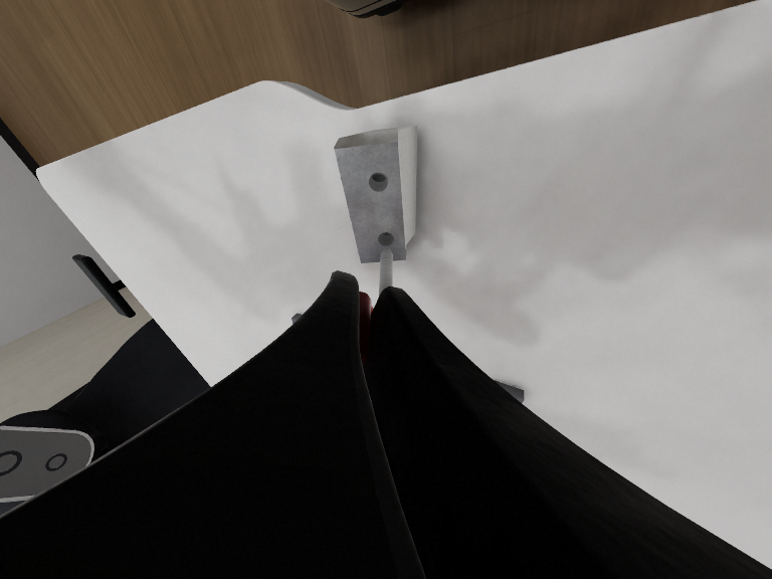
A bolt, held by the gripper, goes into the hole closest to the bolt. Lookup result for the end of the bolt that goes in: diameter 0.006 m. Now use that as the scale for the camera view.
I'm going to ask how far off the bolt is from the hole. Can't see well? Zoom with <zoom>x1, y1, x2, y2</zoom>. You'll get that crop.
<zoom>330, 200, 440, 310</zoom>
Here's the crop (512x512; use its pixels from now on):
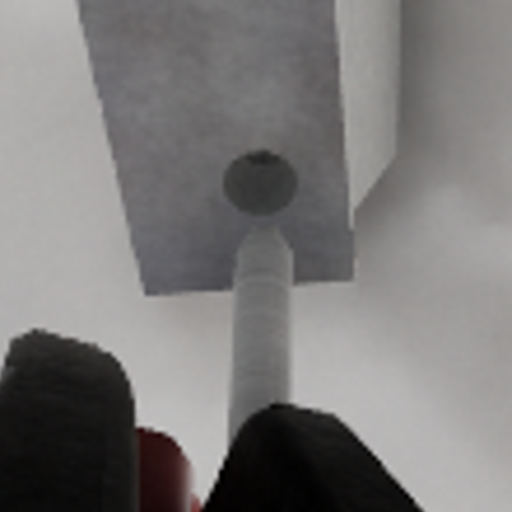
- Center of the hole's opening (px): (260, 184)

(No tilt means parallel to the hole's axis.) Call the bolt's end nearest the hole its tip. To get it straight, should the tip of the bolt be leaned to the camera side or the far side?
Lean it 5° to the far side.

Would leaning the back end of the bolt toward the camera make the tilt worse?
No

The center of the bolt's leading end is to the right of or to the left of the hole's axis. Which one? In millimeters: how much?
0.7 mm right

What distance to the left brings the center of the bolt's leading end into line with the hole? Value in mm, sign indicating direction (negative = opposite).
0.7
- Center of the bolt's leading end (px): (264, 232)
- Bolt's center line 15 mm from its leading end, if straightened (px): (261, 322)
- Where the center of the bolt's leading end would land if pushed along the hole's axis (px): (266, 199)
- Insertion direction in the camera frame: [0.02, -0.71, 0.71]
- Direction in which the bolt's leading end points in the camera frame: [0.02, -0.77, 0.64]
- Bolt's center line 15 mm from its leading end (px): (262, 332)
